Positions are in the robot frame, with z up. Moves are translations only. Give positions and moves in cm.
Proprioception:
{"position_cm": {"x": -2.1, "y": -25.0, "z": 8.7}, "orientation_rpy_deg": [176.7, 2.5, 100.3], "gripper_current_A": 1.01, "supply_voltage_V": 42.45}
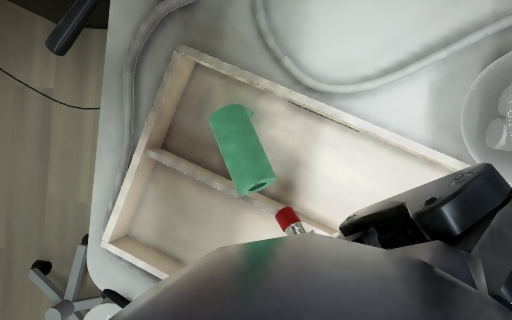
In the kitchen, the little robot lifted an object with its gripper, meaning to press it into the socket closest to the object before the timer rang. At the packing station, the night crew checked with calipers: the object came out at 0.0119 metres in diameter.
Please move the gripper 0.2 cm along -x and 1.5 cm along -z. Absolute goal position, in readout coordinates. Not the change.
{"x": -2.3, "y": -25.0, "z": 7.2}
